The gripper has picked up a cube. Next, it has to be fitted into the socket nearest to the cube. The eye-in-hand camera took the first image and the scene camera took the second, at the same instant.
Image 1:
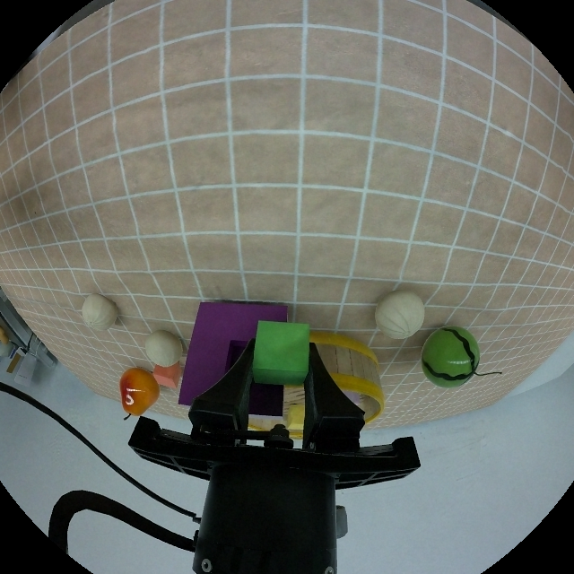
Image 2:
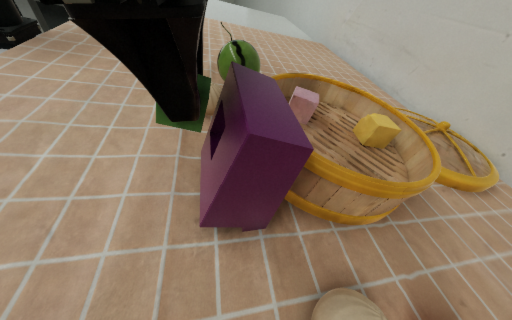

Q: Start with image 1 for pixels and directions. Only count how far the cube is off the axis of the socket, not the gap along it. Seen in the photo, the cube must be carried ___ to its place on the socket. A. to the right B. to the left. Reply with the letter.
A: B

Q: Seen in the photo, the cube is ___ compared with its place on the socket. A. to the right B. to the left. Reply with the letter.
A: A

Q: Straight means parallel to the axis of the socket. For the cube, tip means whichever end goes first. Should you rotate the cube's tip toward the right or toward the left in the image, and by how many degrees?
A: Toward the right, 5°

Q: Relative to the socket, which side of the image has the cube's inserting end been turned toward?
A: Left

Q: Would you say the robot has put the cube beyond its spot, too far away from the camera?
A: No

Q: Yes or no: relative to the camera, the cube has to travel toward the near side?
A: No
